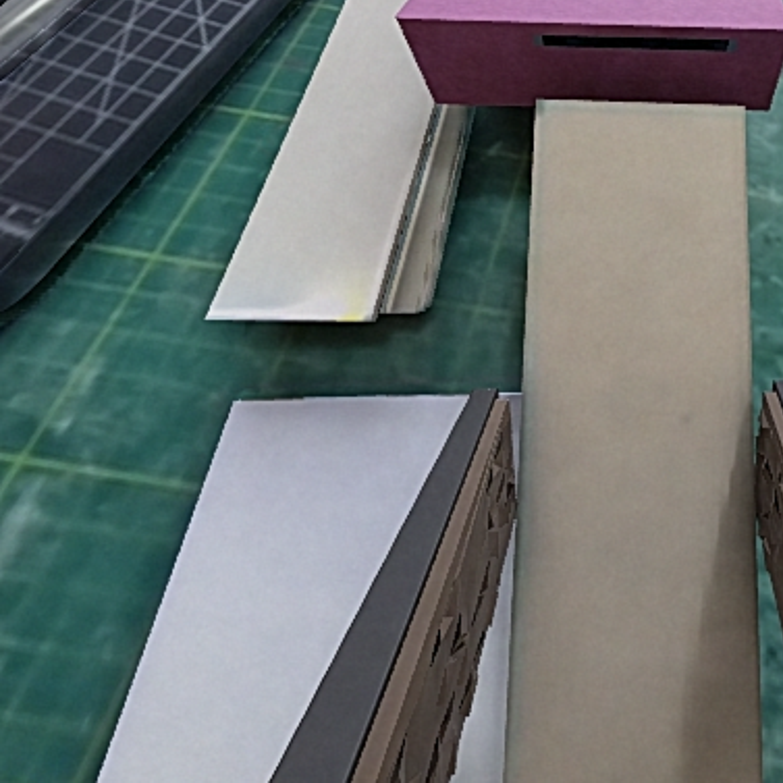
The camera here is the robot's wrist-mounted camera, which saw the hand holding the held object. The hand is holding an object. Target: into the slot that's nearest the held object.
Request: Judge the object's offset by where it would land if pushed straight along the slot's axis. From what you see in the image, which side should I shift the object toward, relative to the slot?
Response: The left

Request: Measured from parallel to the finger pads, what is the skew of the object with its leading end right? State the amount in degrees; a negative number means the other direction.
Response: -0.2

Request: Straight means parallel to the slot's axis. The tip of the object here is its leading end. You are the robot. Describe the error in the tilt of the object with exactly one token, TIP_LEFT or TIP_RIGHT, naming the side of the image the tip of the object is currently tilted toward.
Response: TIP_LEFT

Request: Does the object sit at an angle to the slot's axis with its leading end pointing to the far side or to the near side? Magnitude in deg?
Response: Near side, 34.3°

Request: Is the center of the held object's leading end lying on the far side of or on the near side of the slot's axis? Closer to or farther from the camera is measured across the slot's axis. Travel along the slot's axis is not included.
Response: Far side

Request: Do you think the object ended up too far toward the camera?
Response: No

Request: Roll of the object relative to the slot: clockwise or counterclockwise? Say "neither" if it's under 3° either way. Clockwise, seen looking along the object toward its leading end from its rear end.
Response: neither
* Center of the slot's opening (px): [636, 42]
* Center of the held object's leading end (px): [641, 100]
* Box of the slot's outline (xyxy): [541, 34, 729, 51]
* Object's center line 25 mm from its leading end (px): [640, 225]
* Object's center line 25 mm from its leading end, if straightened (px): [637, 203]
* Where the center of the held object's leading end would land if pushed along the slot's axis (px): [642, 49]
